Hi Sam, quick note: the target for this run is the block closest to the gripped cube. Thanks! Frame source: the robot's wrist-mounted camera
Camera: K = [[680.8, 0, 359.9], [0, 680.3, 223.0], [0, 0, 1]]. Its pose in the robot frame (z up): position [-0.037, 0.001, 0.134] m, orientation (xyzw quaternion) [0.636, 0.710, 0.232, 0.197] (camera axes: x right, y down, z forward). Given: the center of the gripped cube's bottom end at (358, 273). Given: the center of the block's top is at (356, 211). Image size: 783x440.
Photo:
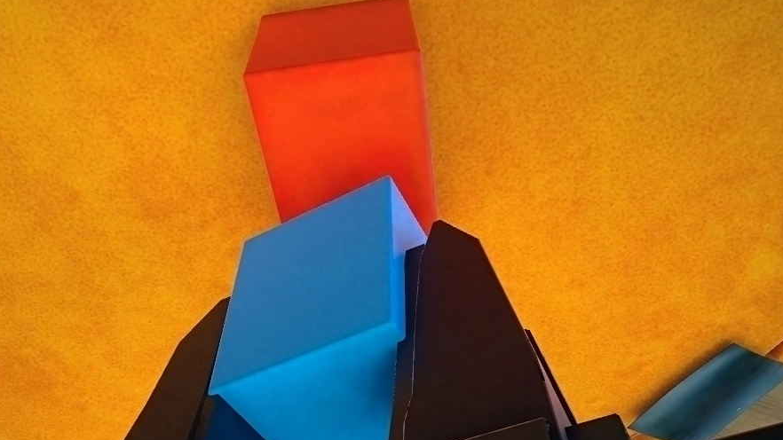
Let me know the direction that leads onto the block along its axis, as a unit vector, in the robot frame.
[0.00, 0.00, -1.00]
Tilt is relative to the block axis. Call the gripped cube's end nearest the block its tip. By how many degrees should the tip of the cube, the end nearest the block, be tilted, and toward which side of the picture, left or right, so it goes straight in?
1.8° to the left
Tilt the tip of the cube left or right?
Left
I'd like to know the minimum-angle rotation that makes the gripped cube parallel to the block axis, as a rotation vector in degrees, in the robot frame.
[-2, -3, 0]
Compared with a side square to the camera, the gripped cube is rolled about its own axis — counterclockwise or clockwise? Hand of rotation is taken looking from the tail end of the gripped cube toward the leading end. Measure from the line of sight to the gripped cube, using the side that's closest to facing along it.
counterclockwise
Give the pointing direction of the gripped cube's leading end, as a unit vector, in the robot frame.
[-0.05, 0.03, -1.00]
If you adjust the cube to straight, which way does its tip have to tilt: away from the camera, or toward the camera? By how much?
Away from the camera, 2.6 degrees
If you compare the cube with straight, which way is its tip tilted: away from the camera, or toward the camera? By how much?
Toward the camera, 2.6 degrees
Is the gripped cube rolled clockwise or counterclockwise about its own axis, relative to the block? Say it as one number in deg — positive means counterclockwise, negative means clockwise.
19.7
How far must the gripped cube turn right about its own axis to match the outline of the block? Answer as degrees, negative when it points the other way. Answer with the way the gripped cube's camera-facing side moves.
19.7
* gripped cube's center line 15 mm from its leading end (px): (356, 343)
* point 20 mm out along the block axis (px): (358, 283)
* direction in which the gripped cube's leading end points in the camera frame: [0.02, -0.62, 0.79]
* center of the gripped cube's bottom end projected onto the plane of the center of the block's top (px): (357, 211)
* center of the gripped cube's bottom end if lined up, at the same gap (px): (358, 273)
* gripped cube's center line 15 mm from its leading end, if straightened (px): (359, 340)
